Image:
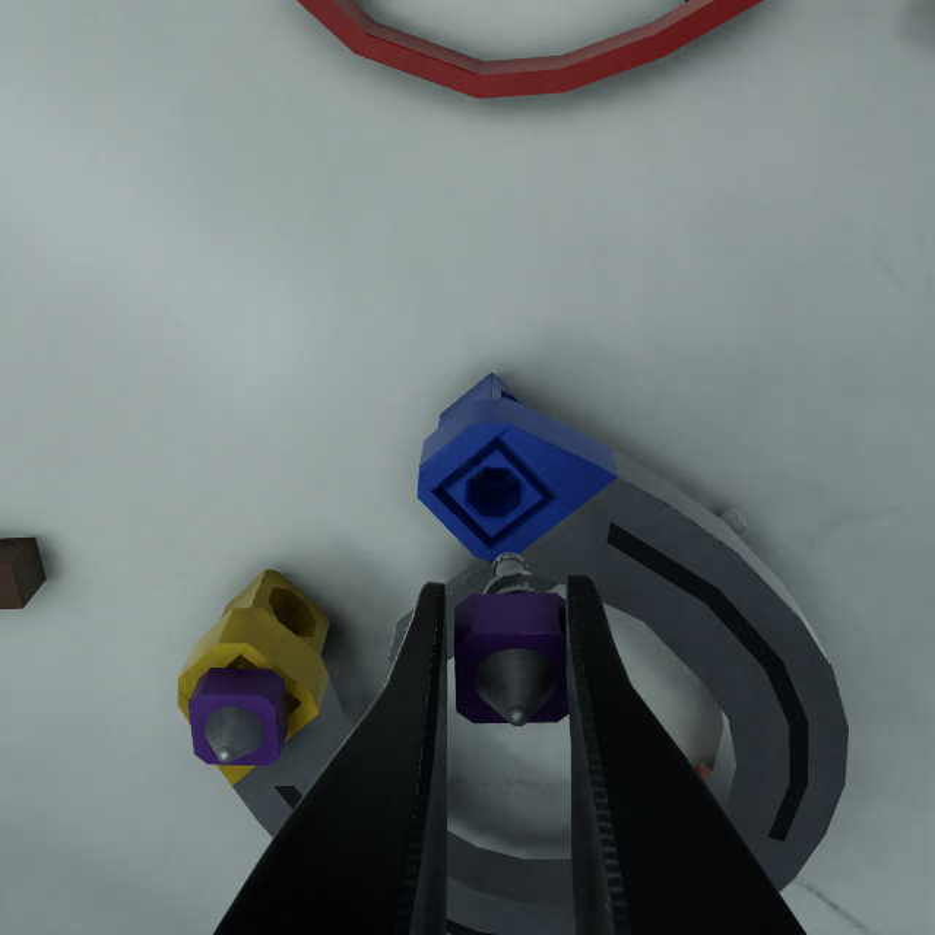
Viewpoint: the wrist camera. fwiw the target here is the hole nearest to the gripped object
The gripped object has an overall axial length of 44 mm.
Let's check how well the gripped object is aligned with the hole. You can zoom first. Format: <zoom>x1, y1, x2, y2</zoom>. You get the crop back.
<zoom>360, 440, 650, 730</zoom>
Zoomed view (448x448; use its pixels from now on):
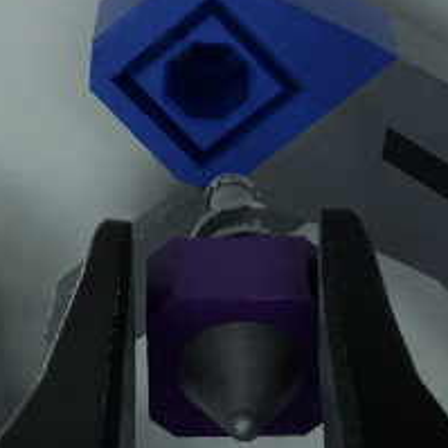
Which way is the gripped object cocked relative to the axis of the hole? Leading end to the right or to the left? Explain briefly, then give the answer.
Leading end at [230, 187]
30 mm back along its center line: [239, 344]
If it were straight, that would be at [232, 318]
The difference has a component of 7.2 px to the right
At about 8.8 px/mm, that's 7.2 / 8.8 = 0.8 mm
Its back end leans asin(0.8 / 30) = 2° that way, so its leading end points to the left
Answer: Left
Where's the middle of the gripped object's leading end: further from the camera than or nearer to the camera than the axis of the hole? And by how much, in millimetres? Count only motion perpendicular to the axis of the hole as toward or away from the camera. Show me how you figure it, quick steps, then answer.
Leading end at [230, 187], hole at [208, 84]
Gap along the axis ≈ 26.1 mm
Pushed straight in, it lands at [229, 99]
Its miss has a component of 14.9 px further from the camera
Scale that way ≈ 6.19 px/mm
Offset = 14.9 / 6.19 = 2.4 mm
Answer: Further, 2.4 mm
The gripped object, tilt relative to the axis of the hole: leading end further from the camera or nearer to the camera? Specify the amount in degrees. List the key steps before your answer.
Leading end at [230, 187]
30 mm back along its center line: [239, 344]
If it were straight, that would be at [232, 318]
The difference has a component of 28.0 px further from the camera
At about 7.37 px/mm, that's 28.0 / 7.37 = 3.8 mm
Its back end leans asin(3.8 / 30) = 7° that way, so its leading end points nearer to the camera
Answer: Nearer, 7 degrees
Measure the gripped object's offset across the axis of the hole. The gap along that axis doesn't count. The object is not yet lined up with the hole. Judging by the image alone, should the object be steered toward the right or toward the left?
Toward the left
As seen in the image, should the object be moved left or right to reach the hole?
Left
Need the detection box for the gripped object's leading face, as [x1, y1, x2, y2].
[206, 168, 254, 206]
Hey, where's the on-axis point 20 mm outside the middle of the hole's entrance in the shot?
[207, 149]
